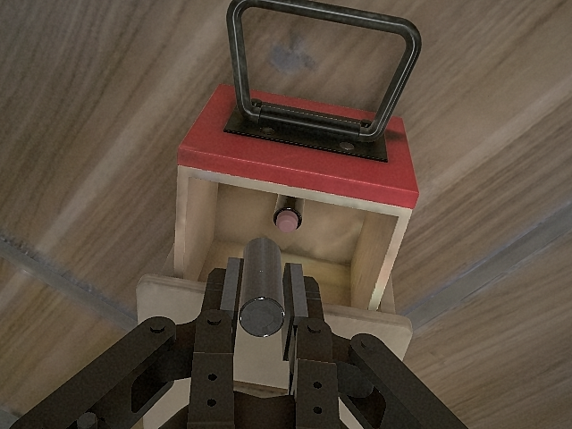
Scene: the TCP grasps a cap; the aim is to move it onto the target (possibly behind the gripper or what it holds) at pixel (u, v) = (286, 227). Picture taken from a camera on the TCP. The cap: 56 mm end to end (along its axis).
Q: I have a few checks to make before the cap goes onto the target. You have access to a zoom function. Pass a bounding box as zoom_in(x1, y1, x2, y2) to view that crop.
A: zoom_in(210, 180, 340, 310)
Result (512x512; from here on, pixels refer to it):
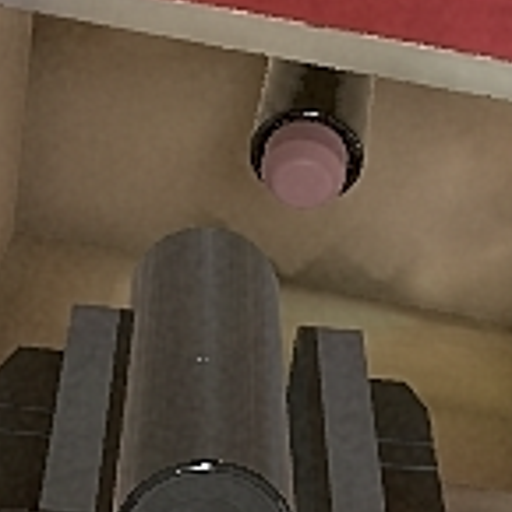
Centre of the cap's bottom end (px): (203, 294)
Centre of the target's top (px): (300, 186)
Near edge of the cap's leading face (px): (214, 227)
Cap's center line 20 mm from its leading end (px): (204, 369)
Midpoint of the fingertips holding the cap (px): (207, 424)
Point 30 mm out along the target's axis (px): (276, 325)
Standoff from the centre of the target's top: 28.2 mm
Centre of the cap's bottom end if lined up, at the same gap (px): (278, 316)
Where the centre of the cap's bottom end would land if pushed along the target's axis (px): (232, 166)
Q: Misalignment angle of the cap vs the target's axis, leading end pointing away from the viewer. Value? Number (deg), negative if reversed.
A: 14.2
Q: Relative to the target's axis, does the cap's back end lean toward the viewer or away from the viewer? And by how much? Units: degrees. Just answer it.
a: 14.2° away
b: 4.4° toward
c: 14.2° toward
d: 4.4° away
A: c
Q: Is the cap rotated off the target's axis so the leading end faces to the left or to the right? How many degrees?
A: 5.9° left
